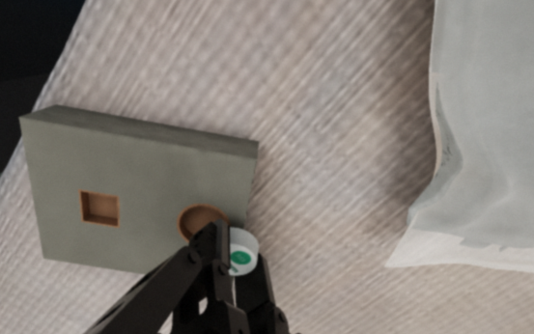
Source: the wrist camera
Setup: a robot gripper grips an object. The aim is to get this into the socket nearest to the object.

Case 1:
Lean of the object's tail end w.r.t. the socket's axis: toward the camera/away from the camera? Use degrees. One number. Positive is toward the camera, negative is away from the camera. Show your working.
If it were straight, the object would be seen about 41° from end-on
It's seen about 51° from end-on
Its tail end leans 51 - 41 = 10° away from the camera, so its leading end points toward the camera
Answer: -10
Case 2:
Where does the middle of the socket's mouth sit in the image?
(203,226)
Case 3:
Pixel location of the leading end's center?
(234,243)
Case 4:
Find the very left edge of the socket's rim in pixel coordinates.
(179,221)
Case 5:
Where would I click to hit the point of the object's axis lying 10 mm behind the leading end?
(231,257)
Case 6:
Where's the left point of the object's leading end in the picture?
(210,238)
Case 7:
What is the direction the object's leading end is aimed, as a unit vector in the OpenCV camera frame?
[0.10, -0.57, 0.82]
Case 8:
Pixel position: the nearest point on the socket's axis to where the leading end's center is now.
(201,233)
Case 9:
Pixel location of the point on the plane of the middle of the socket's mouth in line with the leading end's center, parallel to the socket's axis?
(235,236)
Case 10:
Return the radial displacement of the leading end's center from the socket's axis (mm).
21.8 mm
